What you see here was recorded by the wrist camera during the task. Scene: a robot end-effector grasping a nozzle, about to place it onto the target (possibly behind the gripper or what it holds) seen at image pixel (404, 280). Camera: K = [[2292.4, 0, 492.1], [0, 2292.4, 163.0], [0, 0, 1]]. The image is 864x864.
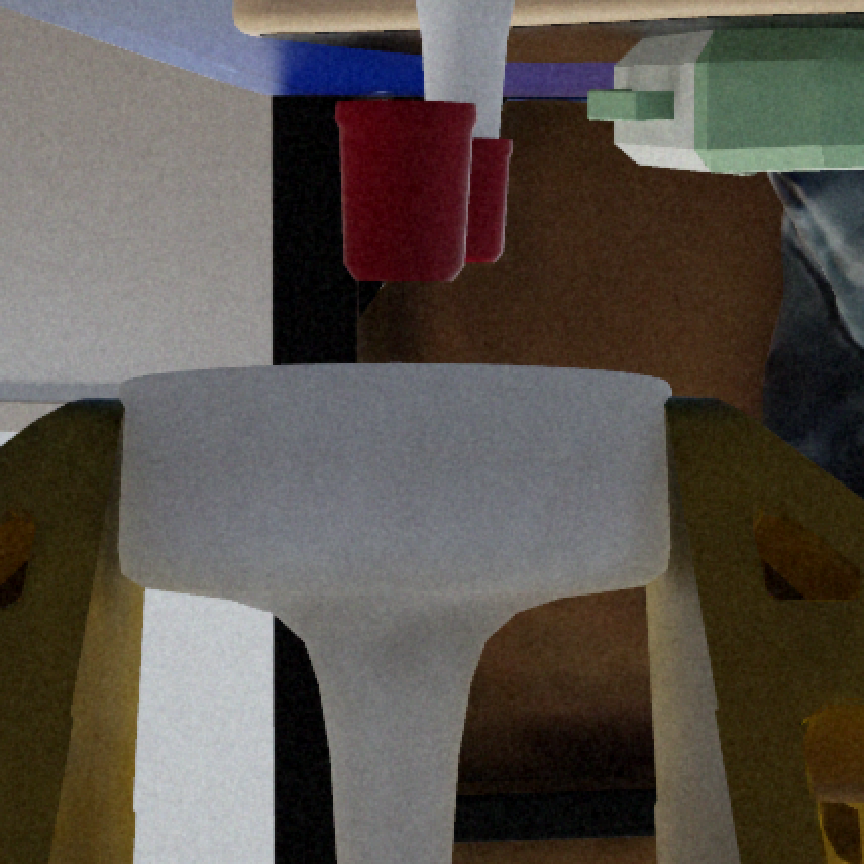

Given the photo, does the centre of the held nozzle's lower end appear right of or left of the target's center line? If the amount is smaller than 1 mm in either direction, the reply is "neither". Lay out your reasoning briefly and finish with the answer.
Leading end at (395, 386), target at (404, 280)
Gap along the axis ≈ 6.2 mm
Pushed straight on, it lands at (397, 280)
Its miss has a component of 6.6 px left
Scale that way ≈ 16.97 px/mm
Offset = 6.6 / 16.97 = 0.4 mm
So: neither

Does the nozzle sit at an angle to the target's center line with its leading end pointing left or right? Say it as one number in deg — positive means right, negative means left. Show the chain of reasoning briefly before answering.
Leading end at (395, 386)
20 mm back along its center line: (394, 738)
If it were straight, that would be at (390, 730)
The difference has a component of 4.3 px right
At about 17.38 px/mm, that's 4.3 / 17.38 = 0.2 mm
Its rear end leans asin(0.2 / 20) = 1° that way, so its leading end points left
So: -1

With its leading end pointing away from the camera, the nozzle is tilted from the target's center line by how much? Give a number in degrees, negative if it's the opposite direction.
+8

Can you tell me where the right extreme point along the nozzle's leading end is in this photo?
(670, 386)

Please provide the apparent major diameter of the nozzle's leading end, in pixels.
552

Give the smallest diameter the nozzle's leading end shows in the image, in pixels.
43

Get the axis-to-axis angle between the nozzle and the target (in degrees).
9

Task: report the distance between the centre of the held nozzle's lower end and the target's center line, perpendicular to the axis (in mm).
2.2
